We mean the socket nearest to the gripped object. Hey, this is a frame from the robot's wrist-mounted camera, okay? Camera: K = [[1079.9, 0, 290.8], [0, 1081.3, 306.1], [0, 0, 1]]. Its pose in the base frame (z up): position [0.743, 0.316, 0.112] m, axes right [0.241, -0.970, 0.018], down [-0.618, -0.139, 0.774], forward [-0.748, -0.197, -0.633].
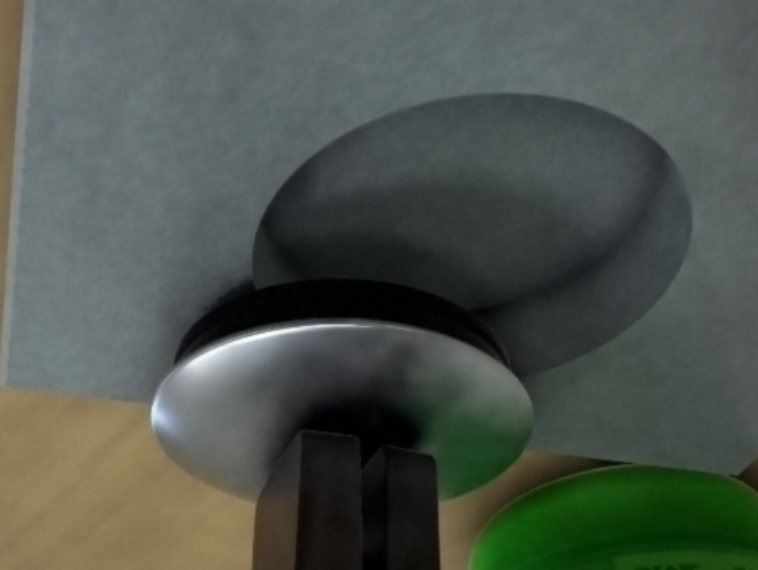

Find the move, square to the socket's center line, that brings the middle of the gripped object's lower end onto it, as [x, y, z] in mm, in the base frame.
[23.2, -10.2, 0.0]
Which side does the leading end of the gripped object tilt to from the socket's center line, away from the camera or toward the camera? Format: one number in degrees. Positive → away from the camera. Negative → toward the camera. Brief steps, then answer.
If it were straight, the gripped object would be seen about 55° from end-on
It's seen about 58° from end-on
Its tail end leans 58 - 55 = 3° away from the camera, so its leading end points toward the camera
So: -3
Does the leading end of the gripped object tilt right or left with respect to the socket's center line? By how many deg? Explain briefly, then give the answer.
Leading end at (340, 377)
10 mm back along its center line: (339, 442)
If it were straight, that would be at (344, 439)
The difference has a component of 4.8 px left
At about 7.55 px/mm, that's 4.8 / 7.55 = 0.6 mm
Its tail end leans asin(0.6 / 10) = 3° that way, so its leading end points right
So: Right, 3°
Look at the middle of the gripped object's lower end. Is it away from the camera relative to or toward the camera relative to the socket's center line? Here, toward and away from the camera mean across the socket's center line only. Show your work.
Leading end at (340, 377), socket at (468, 263)
Gap along the axis ≈ 3.0 mm
Pushed straight in, it lands at (339, 360)
Its miss has a component of 82.9 px away from the camera
Scale that way ≈ 4.71 px/mm
Offset = 82.9 / 4.71 = 17.6 mm
So: Away
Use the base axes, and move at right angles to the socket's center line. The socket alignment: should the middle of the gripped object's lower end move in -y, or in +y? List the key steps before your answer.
Move right ≈ 18.2 mm, along [0.38, -0.93, 0.00]
Move away from the camera ≈ -17.6 mm, along [-0.93, -0.38, 0.00]
y: 18.2 × -0.93 + -17.6 × -0.38 = -10.2 mm
So: -y
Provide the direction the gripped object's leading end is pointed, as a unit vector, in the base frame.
[0.07, -0.04, -1.00]
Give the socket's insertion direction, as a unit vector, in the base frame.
[0.00, 0.00, -1.00]
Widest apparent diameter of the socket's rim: 442 px
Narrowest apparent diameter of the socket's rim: 289 px
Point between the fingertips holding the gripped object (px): (342, 477)
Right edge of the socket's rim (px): (690, 239)
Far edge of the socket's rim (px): (471, 386)
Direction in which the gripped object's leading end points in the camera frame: [0.04, -0.81, 0.58]
